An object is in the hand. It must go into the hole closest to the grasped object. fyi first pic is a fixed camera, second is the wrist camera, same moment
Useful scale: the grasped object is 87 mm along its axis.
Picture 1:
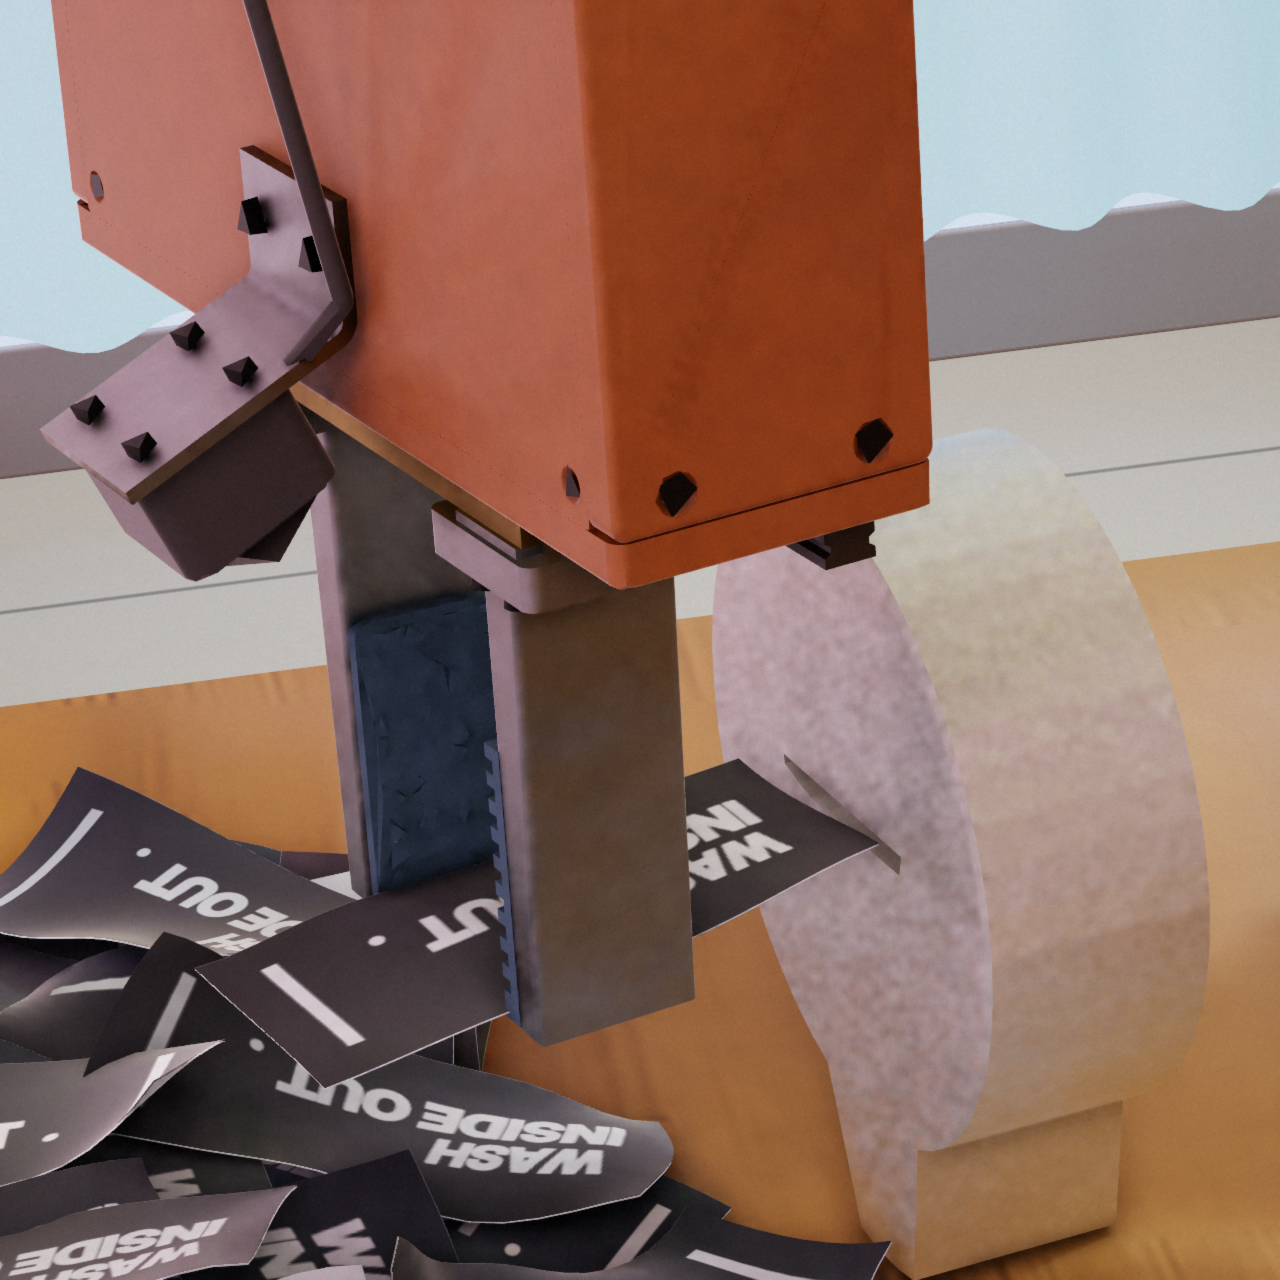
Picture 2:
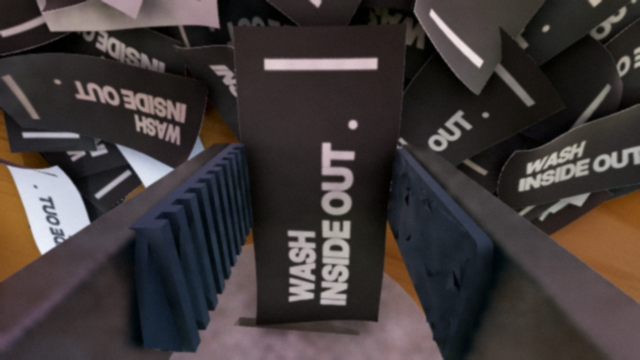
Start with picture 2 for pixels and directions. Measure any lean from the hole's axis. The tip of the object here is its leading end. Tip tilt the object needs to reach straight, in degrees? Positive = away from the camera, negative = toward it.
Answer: +4°
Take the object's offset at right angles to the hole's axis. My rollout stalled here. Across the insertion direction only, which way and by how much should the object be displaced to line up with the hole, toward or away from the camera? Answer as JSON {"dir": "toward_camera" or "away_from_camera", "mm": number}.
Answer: {"dir": "toward_camera", "mm": 0.9}
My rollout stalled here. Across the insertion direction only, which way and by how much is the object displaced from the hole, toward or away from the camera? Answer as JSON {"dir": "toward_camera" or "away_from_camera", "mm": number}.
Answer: {"dir": "away_from_camera", "mm": 0.9}
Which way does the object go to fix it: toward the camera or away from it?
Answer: Toward the camera, 0.9 mm.
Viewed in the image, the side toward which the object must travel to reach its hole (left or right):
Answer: Left
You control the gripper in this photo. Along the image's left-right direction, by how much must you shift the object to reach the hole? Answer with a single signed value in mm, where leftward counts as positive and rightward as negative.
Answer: +6.1 mm
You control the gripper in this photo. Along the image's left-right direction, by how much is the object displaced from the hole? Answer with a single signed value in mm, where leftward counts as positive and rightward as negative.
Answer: -6.1 mm
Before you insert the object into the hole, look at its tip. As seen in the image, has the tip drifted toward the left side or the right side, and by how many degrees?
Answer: The right side, 8 degrees
